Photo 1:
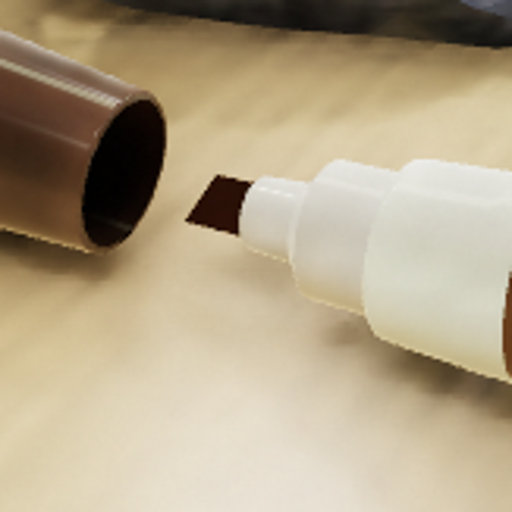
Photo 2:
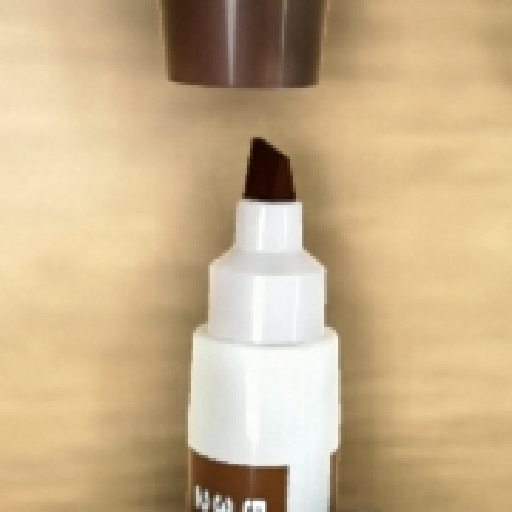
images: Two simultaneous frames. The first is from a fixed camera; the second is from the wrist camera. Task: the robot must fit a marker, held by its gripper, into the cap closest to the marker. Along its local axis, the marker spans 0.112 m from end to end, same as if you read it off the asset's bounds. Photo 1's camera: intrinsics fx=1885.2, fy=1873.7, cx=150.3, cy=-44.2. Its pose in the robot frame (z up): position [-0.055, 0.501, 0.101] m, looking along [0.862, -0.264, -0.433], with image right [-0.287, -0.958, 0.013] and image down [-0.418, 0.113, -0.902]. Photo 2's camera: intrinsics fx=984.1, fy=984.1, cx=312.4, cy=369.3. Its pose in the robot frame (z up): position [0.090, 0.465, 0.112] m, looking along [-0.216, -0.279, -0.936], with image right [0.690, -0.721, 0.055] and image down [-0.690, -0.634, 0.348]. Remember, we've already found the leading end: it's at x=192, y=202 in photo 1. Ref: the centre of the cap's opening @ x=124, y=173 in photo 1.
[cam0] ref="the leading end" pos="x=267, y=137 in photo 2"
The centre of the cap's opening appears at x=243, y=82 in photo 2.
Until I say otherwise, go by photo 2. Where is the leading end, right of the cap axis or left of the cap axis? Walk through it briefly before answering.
Leading end at x=267, y=137, cap at x=243, y=82
Gap along the axis ≈ 5.7 mm
Pushed straight in, it lands at x=268, y=81
Its miss has a component of 25.2 px right
Scale that way ≈ 9.91 px/mm
Offset = 25.2 / 9.91 = 2.5 mm
=> right
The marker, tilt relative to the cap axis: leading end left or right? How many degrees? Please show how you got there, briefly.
Leading end at x=267, y=137
30 mm back along its center line: x=261, y=412
If it were straight, that would be at x=263, y=403
The difference has a component of 1.6 px left
At about 8.81 px/mm, that's 1.6 / 8.81 = 0.2 mm
Its tail end leans asin(0.2 / 30) = 0° that way
=> 0°
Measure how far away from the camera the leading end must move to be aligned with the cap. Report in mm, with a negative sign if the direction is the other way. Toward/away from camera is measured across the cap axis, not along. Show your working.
Photo 2: leading end at x=267, y=137, cap at x=243, y=82
Photo 1: leading end at x=192, y=202, cap at x=124, y=173
Let g be the gap along the axis, d the offset away from photo 2's camera, and s the offset to the right in photo 2
s ≈ 2.5 mm
In photo 2 it looks 5.4 mm out along the axis: 1.0 g - 0.08 d = 5.4
In photo 1 it looks 0.5 mm across the axis (down is positive): 0.8 d - 0.6 s = 0.5
Solving: g = 5.6 mm, d = 2.5 mm
=> -2.5
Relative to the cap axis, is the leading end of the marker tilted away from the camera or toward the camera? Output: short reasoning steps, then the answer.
Leading end at x=267, y=137
30 mm back along its center line: x=261, y=412
If it were straight, that would be at x=263, y=403
The difference has a component of 10.5 px toward the camera
At about 3.42 px/mm, that's 10.5 / 3.42 = 3.1 mm
Its tail end leans asin(3.1 / 30) = 6° that way, so its leading end points away from the camera
=> away
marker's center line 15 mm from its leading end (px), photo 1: x=341, y=239
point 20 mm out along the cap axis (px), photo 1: x=323, y=241
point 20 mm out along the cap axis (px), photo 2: x=241, y=276
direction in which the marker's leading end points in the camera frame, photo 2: [0.03, -0.97, -0.25]
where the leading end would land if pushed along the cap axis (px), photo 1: x=139, y=183
